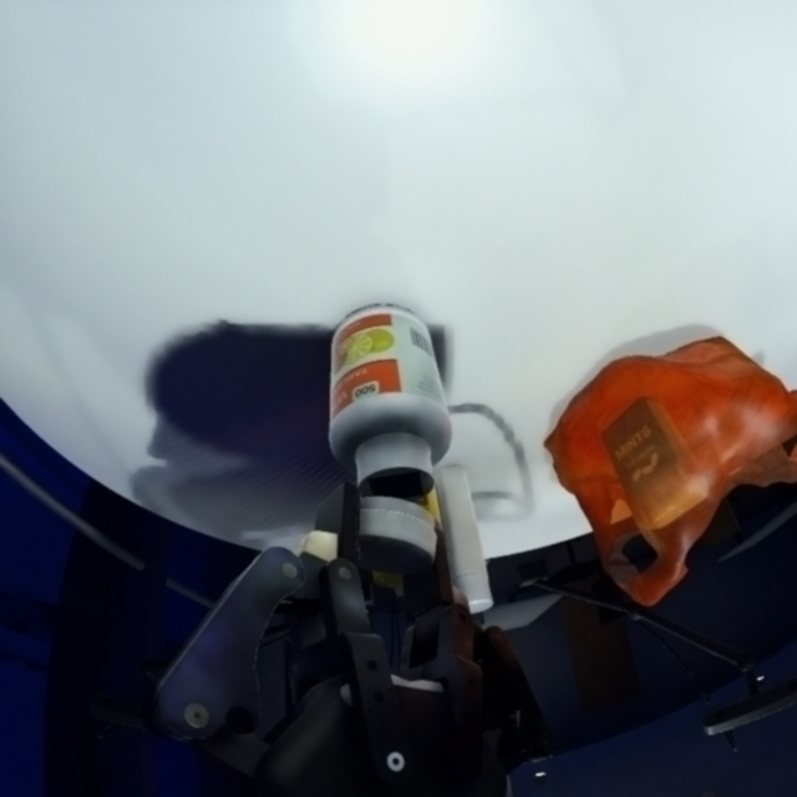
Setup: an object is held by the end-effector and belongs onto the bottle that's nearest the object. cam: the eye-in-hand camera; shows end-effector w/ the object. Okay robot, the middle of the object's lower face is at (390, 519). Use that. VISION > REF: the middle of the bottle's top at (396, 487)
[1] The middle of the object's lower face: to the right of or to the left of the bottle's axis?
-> left
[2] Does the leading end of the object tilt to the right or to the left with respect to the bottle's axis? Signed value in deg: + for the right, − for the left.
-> +13
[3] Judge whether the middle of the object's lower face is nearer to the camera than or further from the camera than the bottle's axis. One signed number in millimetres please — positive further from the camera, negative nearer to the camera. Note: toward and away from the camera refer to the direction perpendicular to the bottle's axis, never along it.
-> +4
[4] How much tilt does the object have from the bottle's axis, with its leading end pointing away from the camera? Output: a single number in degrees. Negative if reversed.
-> +3
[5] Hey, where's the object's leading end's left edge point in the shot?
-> (347, 514)
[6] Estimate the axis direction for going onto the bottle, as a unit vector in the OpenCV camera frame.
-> [-0.10, -0.73, 0.67]
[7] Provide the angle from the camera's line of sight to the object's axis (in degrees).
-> 63°
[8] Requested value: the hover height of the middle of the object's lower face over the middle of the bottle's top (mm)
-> 12 mm
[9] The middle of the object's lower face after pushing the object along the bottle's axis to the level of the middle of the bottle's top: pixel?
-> (387, 493)
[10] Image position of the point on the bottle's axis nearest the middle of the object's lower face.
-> (399, 514)
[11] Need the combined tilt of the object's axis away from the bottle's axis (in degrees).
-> 14°
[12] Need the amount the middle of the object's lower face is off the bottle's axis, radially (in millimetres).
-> 6 mm
